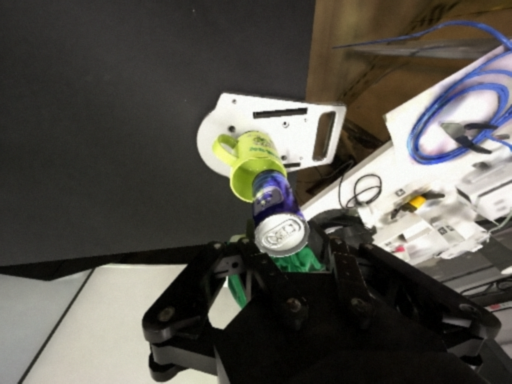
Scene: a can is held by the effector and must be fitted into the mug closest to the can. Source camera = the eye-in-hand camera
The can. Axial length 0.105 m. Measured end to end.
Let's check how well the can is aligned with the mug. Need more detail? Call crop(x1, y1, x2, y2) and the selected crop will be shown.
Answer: crop(200, 150, 380, 330)
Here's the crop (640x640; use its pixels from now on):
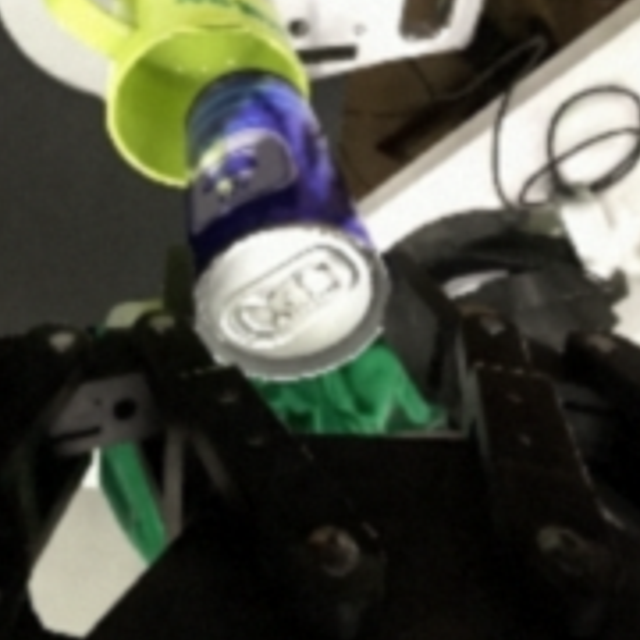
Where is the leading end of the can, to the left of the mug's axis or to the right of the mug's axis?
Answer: right
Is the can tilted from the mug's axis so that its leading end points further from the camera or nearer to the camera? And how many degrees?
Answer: 12.1 degrees further
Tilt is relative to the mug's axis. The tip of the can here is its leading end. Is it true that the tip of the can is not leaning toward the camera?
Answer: Yes
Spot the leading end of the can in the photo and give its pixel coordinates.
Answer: [248, 128]
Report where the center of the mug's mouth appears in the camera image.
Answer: [209, 114]
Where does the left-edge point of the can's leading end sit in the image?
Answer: [185, 140]
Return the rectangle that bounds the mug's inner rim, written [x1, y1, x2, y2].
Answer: [113, 31, 302, 183]
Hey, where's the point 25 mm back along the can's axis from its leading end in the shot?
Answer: [255, 158]
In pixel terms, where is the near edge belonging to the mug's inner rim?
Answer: [191, 32]
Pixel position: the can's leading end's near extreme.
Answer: [238, 69]
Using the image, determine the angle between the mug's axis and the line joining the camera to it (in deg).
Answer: 37.3
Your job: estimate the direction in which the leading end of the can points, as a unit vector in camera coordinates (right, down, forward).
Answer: [-0.03, -0.47, 0.88]
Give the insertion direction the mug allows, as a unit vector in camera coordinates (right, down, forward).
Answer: [-0.08, -0.64, 0.76]
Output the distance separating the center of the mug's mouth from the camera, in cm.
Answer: 25.7 cm
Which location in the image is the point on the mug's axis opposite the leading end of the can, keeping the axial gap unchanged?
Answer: [211, 132]
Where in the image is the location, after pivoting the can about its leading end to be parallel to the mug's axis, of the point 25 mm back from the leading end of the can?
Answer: [257, 169]
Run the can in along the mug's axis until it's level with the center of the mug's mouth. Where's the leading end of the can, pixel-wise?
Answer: [244, 111]
